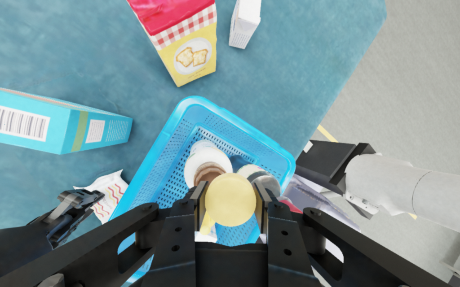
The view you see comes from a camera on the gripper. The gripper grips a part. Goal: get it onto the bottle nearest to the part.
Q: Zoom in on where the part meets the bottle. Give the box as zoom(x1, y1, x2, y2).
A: zoom(180, 130, 290, 240)
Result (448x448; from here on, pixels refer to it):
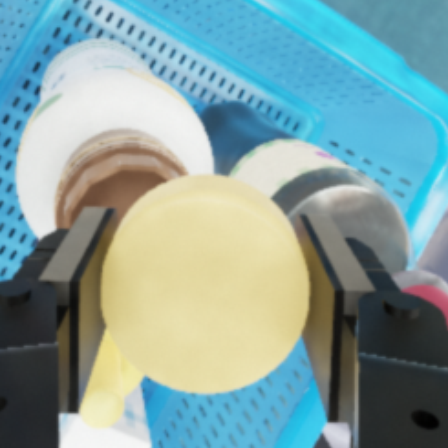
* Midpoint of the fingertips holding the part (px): (204, 264)
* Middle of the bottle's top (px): (131, 230)
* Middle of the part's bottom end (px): (205, 264)
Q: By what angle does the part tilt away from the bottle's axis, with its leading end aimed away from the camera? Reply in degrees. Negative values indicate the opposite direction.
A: 5
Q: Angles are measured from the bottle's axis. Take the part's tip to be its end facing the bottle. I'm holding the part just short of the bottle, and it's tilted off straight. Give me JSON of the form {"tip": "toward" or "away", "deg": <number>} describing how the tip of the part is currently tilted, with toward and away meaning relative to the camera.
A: {"tip": "away", "deg": 5}
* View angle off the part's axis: 25 deg
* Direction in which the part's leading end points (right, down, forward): [0.02, -0.09, 1.00]
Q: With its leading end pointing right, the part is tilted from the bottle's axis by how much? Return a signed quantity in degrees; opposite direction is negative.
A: 12
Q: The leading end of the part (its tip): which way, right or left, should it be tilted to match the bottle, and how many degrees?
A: Left, 12°
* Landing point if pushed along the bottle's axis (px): (182, 217)
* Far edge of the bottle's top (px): (153, 289)
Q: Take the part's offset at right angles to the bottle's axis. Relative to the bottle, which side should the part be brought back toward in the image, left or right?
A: Left
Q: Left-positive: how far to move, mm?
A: 13 mm
